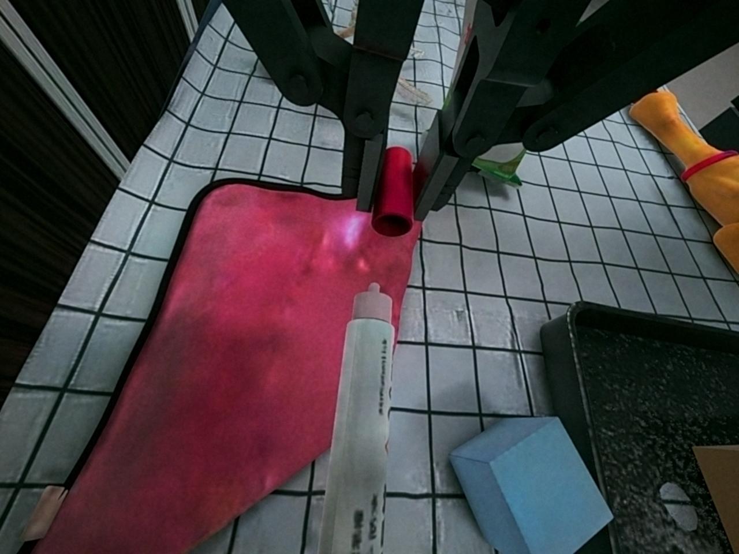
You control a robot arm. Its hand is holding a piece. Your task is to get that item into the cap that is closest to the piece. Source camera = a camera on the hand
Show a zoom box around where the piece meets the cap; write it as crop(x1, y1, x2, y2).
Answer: crop(250, 140, 550, 440)
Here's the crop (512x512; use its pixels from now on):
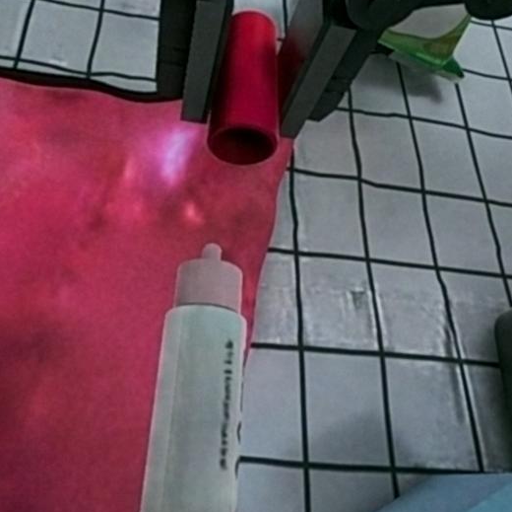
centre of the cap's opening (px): [242, 146]
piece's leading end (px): [212, 244]
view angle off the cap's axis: 54°
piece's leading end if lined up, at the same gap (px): [236, 250]
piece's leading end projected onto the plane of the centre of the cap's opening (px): [221, 139]
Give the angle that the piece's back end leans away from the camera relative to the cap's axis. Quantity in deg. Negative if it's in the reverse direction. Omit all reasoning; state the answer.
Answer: -1
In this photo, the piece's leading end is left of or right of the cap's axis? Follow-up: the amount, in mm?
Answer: 5 mm left
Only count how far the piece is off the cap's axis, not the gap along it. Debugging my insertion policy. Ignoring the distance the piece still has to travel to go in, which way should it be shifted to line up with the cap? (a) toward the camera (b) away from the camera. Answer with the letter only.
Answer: b
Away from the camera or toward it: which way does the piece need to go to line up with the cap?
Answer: away
